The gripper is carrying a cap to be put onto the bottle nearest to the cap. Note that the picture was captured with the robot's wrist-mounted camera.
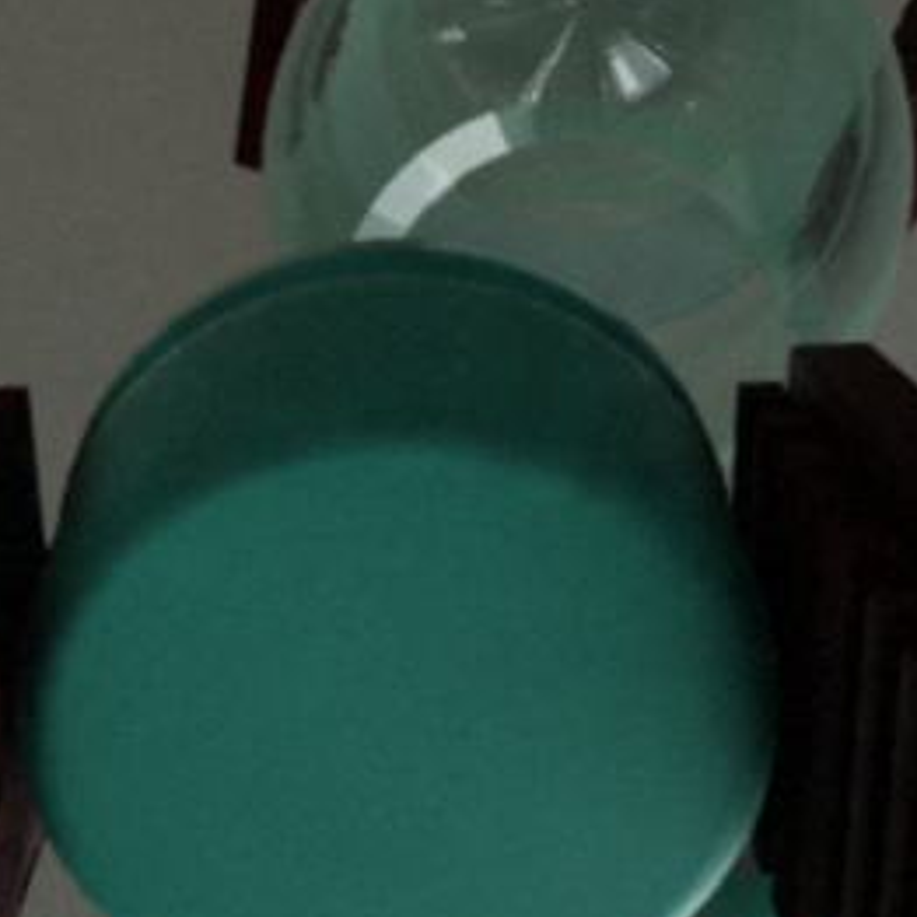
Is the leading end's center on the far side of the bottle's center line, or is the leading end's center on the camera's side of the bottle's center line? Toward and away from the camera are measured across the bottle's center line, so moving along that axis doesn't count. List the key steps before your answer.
Leading end at [395, 549], bottle at [574, 345]
Gap along the axis ≈ 32.2 mm
Pushed straight on, it lands at [448, 344]
Its miss has a component of 16.5 px away from the camera
Scale that way ≈ 13.76 px/mm
Offset = 16.5 / 13.76 = 1.2 mm
Answer: Far side
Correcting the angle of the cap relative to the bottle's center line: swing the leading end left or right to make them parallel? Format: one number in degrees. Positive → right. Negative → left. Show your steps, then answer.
Leading end at [395, 549]
10 mm back along its center line: [397, 661]
If it were straight, that would be at [370, 646]
The difference has a component of 29.1 px right
At about 22.18 px/mm, that's 29.1 / 22.18 = 1.3 mm
Its rear end leans asin(1.3 / 10) = 7° that way, so its leading end points left
Answer: 7
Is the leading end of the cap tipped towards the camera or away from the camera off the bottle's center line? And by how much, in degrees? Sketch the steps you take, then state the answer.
If it were straight, the cap would be seen about 27° from end-on
It's seen about 30° from end-on
Its rear end leans 30 - 27 = 3° away from the camera, so its leading end points towards the camera
Answer: Towards, 3°
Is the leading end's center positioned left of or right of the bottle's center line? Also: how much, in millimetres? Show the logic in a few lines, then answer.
Leading end at [395, 549], bottle at [574, 345]
Gap along the axis ≈ 32.2 mm
Pushed straight on, it lands at [448, 344]
Its miss has a component of 124.7 px left
Scale that way ≈ 14.57 px/mm
Offset = 124.7 / 14.57 = 8.6 mm
Answer: Left, 8.6 mm
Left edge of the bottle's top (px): [331, 310]
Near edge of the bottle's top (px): [614, 100]
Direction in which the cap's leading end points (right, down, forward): [-0.01, -0.43, 0.90]
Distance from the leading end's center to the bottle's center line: 8.6 mm
